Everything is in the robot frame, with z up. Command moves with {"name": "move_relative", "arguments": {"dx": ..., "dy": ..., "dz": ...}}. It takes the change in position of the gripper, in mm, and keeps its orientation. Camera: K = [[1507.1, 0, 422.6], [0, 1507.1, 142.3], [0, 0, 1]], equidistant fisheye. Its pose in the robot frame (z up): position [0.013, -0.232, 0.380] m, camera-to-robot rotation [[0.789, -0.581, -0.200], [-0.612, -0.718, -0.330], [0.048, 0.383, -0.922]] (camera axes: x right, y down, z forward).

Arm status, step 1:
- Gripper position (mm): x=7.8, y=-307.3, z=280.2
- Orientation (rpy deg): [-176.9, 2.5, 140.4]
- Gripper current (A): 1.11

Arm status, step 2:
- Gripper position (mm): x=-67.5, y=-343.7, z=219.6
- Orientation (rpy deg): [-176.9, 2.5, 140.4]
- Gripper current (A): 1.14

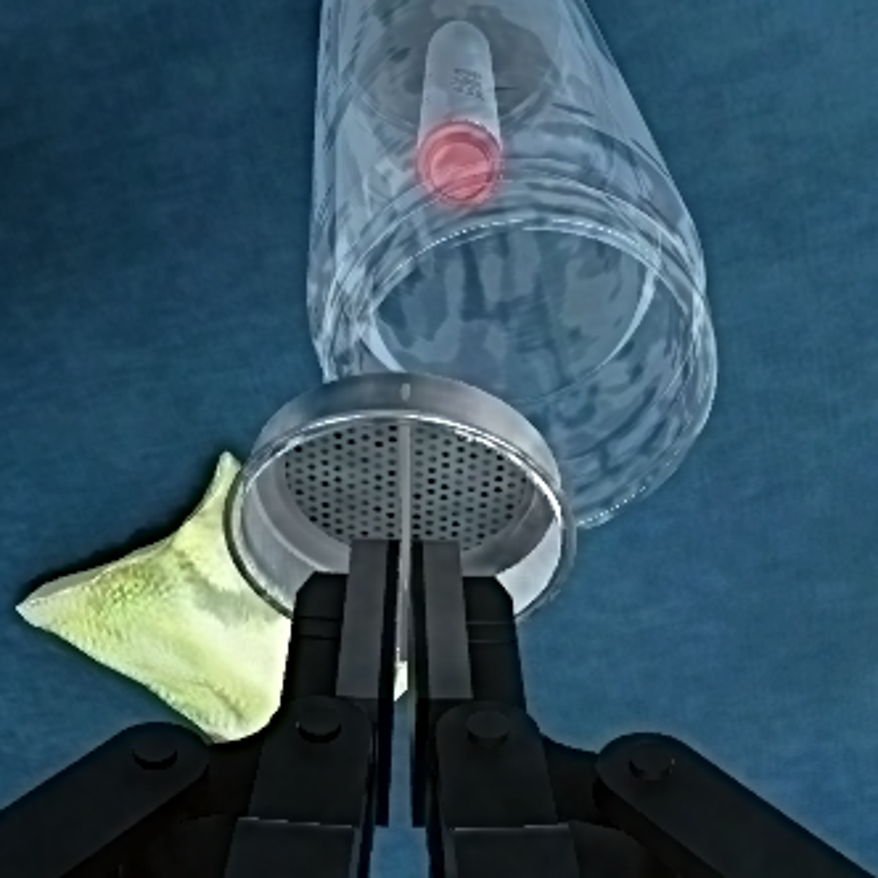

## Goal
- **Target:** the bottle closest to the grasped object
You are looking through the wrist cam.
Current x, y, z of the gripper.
x=-67.5, y=-343.7, z=219.6
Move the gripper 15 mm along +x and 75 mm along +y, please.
{"name": "move_relative", "arguments": {"dx": 15.0, "dy": 75.0, "dz": 0.0}}
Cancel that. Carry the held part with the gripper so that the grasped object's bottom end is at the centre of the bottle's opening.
{"name": "move_relative", "arguments": {"dx": 21.4, "dy": -2.7, "dz": -6.2}}
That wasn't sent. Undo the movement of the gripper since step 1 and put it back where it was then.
{"name": "move_relative", "arguments": {"dx": 75.3, "dy": 36.4, "dz": 60.6}}
